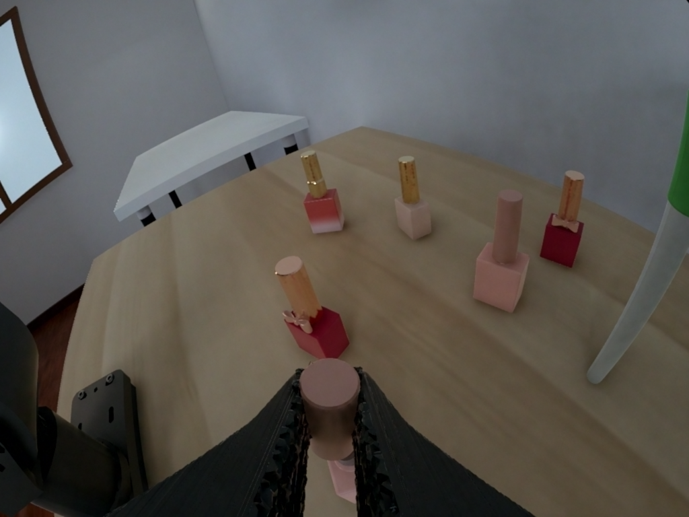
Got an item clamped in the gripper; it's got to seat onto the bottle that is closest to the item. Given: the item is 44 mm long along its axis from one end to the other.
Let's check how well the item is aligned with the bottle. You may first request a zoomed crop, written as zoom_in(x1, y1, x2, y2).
zoom_in(260, 370, 380, 490)
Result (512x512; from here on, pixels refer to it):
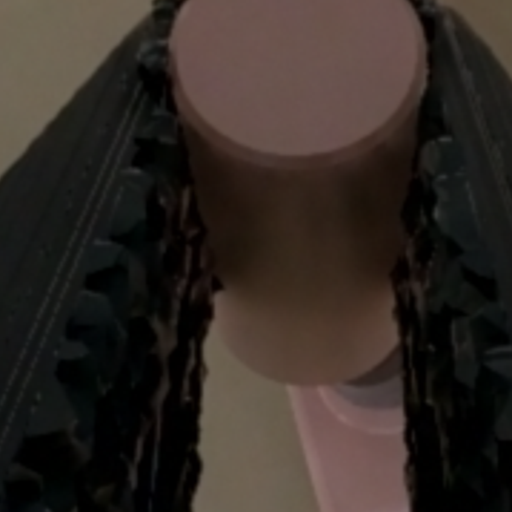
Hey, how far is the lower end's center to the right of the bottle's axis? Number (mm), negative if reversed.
-1.9
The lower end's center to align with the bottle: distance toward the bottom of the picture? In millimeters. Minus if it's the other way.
+0.5
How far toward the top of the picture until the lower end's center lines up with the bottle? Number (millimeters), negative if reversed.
-0.5
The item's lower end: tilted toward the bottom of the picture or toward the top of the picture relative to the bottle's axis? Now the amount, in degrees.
down, 2°
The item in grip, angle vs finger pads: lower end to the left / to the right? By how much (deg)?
right, 1°
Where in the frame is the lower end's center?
(310, 294)
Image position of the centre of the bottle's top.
(364, 338)
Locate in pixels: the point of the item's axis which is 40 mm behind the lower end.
(297, 80)
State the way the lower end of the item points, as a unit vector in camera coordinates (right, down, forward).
[-0.01, 0.80, 0.61]
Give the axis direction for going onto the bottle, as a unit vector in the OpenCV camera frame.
[0.21, 0.76, 0.61]
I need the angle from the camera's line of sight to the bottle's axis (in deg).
20°
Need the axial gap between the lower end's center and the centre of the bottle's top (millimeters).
13.0 mm
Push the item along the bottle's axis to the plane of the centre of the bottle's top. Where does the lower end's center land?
(344, 334)
